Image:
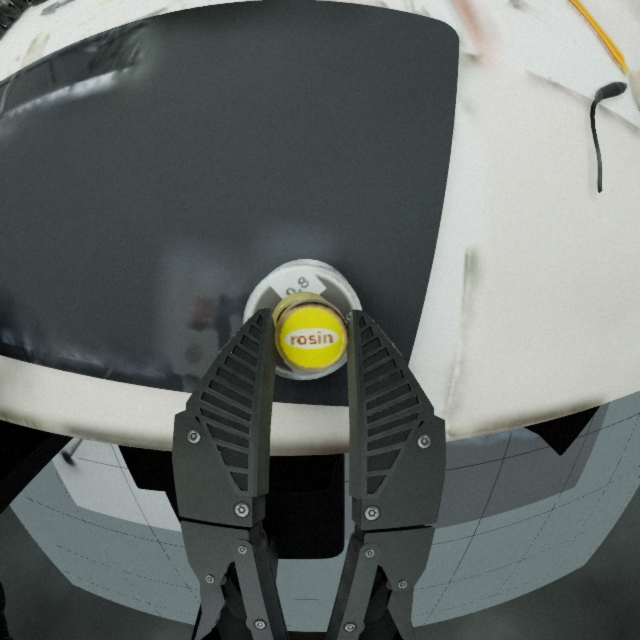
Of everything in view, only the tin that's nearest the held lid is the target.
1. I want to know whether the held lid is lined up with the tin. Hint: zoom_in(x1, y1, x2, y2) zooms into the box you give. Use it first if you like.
zoom_in(260, 250, 400, 390)
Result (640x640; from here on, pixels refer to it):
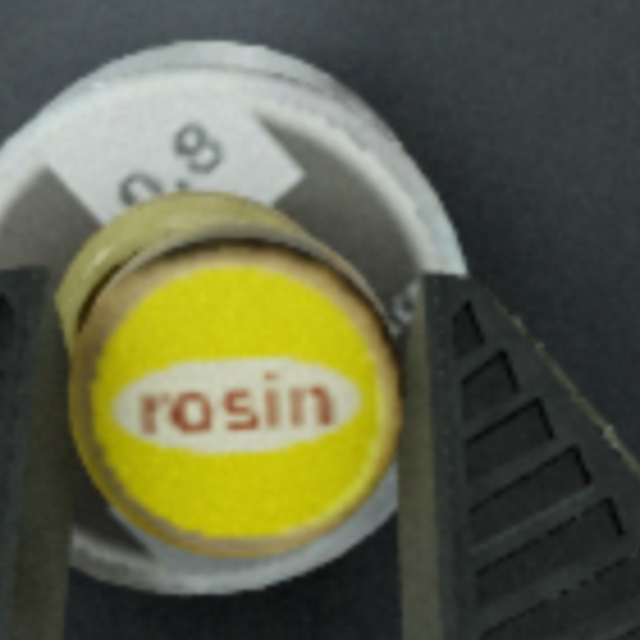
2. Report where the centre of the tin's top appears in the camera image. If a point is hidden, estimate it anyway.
(196, 364)
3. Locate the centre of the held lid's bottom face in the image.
(238, 380)
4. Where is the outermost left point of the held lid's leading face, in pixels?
(77, 365)
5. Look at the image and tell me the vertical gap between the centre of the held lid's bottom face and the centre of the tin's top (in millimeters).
3 mm
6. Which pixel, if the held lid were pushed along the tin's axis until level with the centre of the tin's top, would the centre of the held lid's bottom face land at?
(238, 370)
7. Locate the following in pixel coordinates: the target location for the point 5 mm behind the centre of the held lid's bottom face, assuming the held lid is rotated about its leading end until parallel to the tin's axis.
(237, 396)
